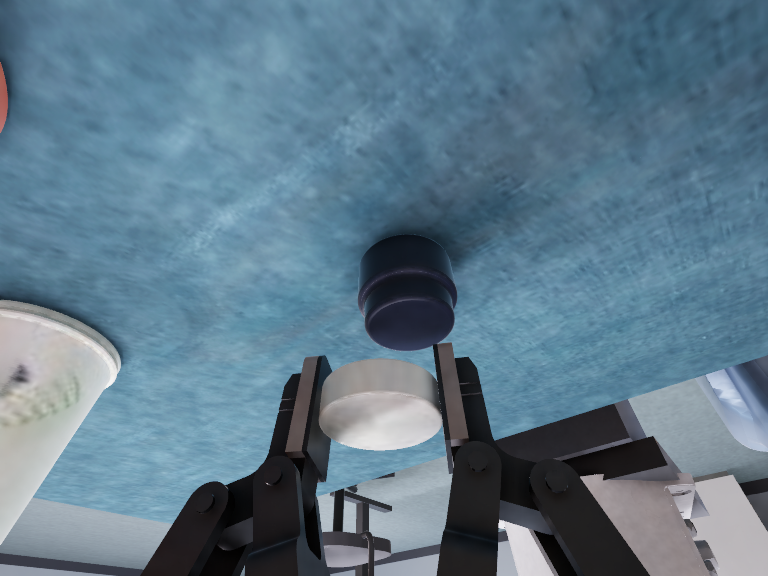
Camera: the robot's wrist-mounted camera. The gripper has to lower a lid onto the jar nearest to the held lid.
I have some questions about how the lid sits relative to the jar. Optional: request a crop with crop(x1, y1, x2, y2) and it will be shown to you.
crop(240, 270, 470, 500)
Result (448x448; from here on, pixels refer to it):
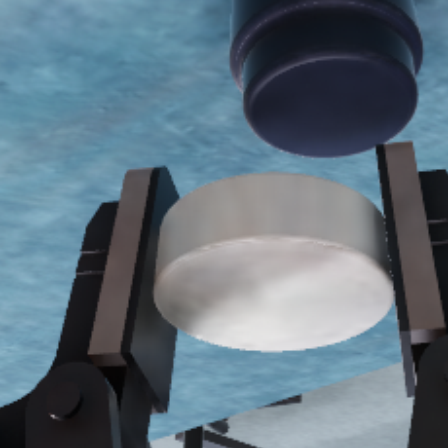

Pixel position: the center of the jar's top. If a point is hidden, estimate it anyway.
(331, 111)

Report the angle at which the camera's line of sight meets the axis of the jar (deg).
52°

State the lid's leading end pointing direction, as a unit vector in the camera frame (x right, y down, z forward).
[-0.01, -0.71, 0.71]

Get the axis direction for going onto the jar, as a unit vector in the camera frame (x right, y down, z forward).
[-0.03, -0.72, 0.69]

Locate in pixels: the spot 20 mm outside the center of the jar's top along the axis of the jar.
(339, 201)

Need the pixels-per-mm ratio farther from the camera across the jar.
3.2

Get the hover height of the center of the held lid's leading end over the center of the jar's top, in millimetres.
23.7 mm

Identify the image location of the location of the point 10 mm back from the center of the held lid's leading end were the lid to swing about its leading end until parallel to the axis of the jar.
(275, 289)

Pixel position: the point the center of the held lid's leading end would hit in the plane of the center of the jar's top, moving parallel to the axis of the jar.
(271, 127)

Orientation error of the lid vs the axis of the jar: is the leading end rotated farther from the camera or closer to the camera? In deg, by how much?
farther, 1°

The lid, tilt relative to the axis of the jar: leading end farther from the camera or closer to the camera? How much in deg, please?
farther, 1°

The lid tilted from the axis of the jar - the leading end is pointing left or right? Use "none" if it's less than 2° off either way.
none

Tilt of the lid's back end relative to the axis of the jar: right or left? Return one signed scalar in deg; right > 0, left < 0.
-1

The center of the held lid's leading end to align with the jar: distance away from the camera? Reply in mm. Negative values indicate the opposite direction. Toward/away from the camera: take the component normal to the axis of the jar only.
-4.0

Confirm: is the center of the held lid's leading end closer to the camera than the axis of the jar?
no

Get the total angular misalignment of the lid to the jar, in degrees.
2°
